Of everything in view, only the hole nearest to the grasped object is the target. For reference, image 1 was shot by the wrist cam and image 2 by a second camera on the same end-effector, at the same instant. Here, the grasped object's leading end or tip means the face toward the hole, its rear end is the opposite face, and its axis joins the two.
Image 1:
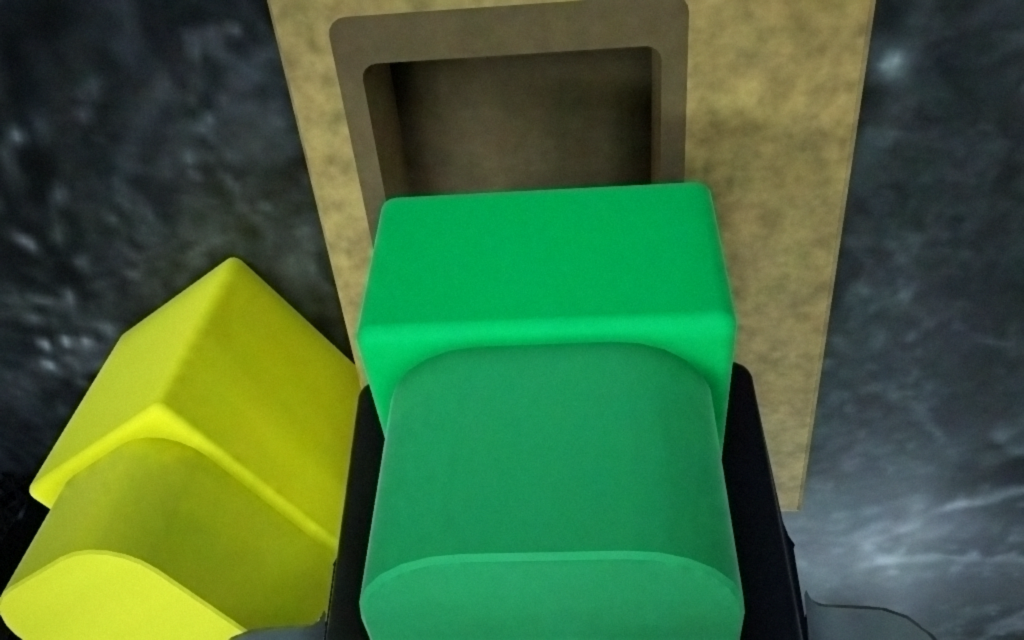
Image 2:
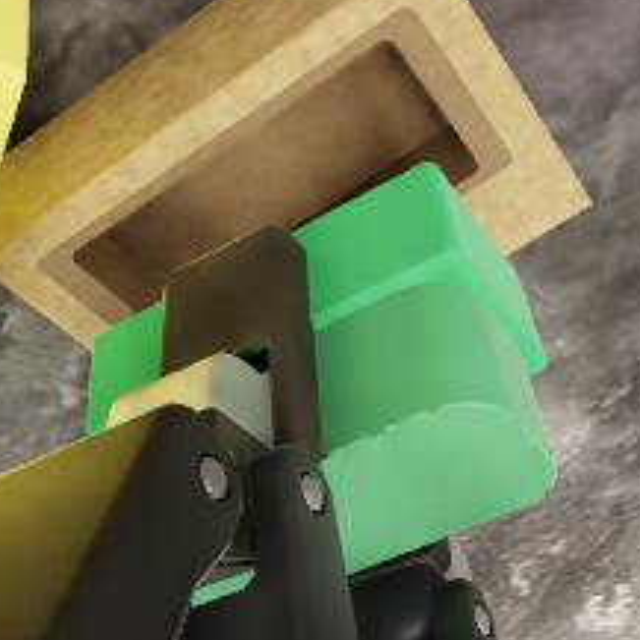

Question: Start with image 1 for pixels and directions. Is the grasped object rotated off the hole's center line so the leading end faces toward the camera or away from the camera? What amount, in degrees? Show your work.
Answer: Leading end at (559, 404)
20 mm back along its center line: (561, 552)
If it were straight, that would be at (558, 537)
The difference has a component of 16.4 px away from the camera
At about 6.33 px/mm, that's 16.4 / 6.33 = 2.6 mm
Its rear end leans asin(2.6 / 20) = 7° that way, so its leading end points toward the camera
=> 7° toward
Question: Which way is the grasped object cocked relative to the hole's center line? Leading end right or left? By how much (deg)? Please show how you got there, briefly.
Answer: Leading end at (559, 404)
20 mm back along its center line: (561, 552)
If it were straight, that would be at (558, 537)
The difference has a component of 3.6 px right
At about 9.77 px/mm, that's 3.6 / 9.77 = 0.4 mm
Its rear end leans asin(0.4 / 20) = 1° that way, so its leading end points left
=> 1° left
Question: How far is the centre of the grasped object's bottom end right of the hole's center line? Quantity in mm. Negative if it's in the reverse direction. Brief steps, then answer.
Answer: Leading end at (559, 404), hole at (530, 292)
Gap along the axis ≈ 20.1 mm
Pushed straight in, it lands at (560, 303)
Its miss has a component of 30.9 px right
Scale that way ≈ 7.42 px/mm
Offset = 30.9 / 7.42 = 4.2 mm
=> +4.2
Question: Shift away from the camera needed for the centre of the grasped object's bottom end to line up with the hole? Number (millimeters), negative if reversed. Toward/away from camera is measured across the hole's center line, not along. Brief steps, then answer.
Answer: Image 1: leading end at (559, 404), hole at (530, 292)
Image 2: leading end at (303, 308), hole at (278, 212)
Let g be the gap along the axis, d the offset away from image 1's camera, and s the offset to the right in image 1
s ≈ 4.2 mm
In image 1 it looks 13.1 mm out along the axis: 0.58 g + 0.81 d - 0.02 s = 13.1
In image 2 it looks -0.5 mm across the axis (right is positive): -0.96 d + 0.28 s = -0.5
Solving: g = 20.3 mm, d = 1.7 mm
=> -1.7
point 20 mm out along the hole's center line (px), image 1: (524, 391)
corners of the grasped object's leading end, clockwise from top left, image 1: (378, 196), (712, 179), (683, 546), (460, 550)
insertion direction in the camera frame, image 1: [0.05, -0.61, 0.79]
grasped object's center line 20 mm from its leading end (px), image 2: (316, 409)
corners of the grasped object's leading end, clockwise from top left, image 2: (88, 338), (431, 157), (520, 277), (204, 425)
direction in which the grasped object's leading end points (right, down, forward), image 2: [-0.08, -0.68, 0.73]
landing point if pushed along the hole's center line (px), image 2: (281, 231)
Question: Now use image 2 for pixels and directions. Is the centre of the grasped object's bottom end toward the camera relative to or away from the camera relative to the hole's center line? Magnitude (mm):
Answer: 4.5 mm away
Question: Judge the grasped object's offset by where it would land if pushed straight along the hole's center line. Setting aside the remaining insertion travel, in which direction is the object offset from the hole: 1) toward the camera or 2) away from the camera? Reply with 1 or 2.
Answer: 2
